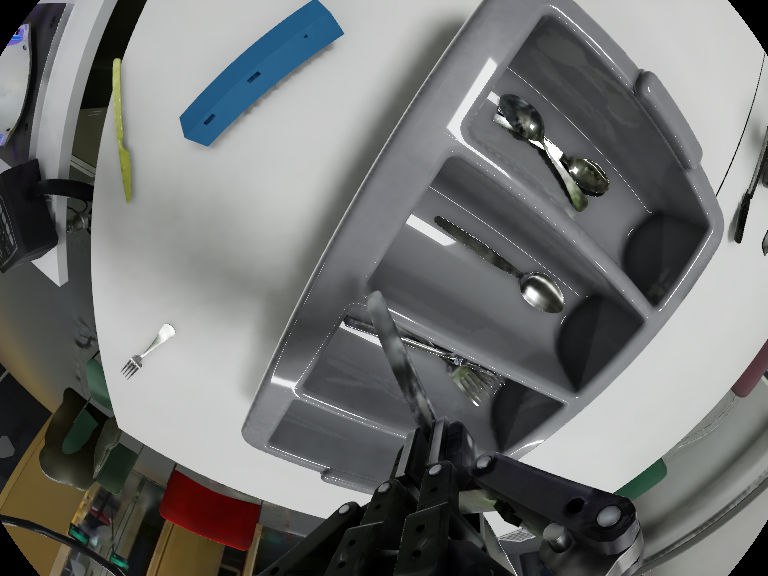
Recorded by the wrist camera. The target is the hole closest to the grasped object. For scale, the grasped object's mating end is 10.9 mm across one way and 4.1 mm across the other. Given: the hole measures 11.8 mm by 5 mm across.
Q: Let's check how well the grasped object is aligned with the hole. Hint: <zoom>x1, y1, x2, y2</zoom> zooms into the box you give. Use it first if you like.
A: <zoom>130, 20, 550, 440</zoom>
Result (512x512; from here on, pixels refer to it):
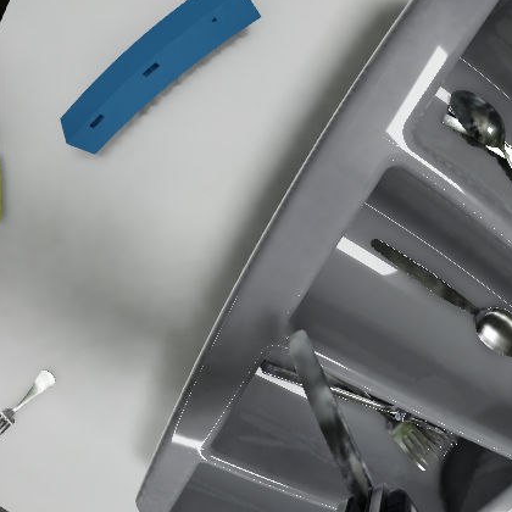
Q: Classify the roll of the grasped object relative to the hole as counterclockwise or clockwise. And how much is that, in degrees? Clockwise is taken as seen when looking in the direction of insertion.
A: 0 deg
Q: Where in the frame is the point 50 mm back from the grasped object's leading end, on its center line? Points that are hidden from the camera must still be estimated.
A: (340, 436)
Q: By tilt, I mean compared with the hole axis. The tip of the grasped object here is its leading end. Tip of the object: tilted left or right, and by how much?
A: Right by 5°
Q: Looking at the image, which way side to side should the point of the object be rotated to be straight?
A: Left
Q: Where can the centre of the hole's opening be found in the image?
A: (151, 69)
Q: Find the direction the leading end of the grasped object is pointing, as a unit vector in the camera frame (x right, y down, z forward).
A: [-0.39, -0.83, 0.41]
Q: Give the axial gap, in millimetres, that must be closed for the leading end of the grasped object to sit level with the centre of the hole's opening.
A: 192 mm
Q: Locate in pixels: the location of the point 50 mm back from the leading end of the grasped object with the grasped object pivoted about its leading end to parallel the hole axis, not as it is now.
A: (348, 430)
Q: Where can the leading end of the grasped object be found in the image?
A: (294, 335)
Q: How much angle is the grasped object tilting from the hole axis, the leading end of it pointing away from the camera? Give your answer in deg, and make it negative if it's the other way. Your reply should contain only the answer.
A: 20
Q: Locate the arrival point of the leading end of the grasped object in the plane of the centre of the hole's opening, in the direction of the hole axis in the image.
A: (151, 69)
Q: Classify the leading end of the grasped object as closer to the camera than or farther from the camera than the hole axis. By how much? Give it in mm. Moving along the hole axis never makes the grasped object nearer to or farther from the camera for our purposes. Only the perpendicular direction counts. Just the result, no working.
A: 0 mm
